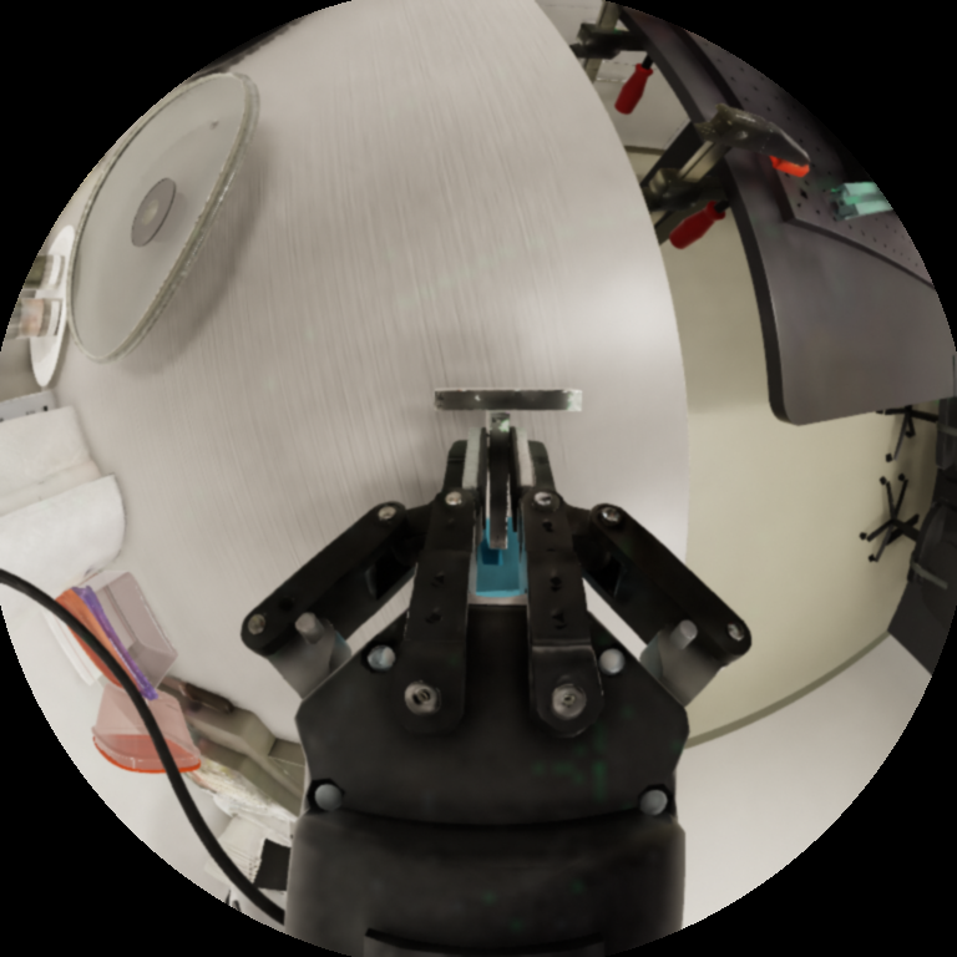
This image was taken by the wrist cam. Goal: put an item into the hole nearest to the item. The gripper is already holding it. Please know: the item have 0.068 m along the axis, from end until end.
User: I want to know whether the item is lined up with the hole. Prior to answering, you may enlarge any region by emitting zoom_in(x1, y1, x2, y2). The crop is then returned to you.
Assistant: zoom_in(410, 430, 600, 620)
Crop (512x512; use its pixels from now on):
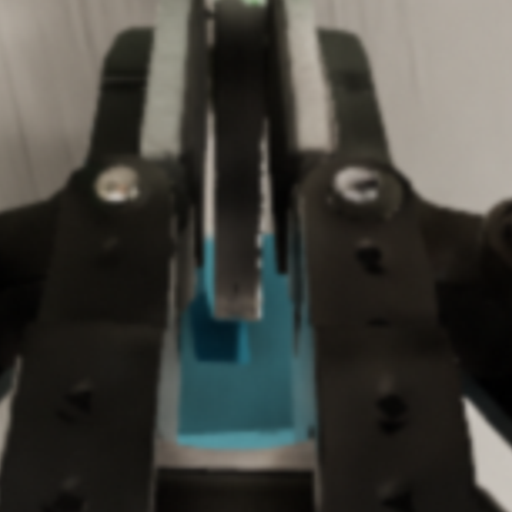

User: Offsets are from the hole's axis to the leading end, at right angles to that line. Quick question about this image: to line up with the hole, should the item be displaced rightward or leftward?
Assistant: It should be displaced leftward.

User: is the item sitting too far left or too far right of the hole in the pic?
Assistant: too far right

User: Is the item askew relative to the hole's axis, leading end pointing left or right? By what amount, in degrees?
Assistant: 1° right

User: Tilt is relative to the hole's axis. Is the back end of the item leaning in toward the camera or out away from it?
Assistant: away

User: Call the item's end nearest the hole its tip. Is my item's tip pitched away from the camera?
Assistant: No.
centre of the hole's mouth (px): (217, 327)
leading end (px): (232, 302)
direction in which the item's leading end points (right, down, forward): [0.01, 0.95, 0.31]
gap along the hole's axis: 7.5 mm
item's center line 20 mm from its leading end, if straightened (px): (234, 221)
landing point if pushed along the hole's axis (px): (231, 328)
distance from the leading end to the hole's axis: 2.3 mm
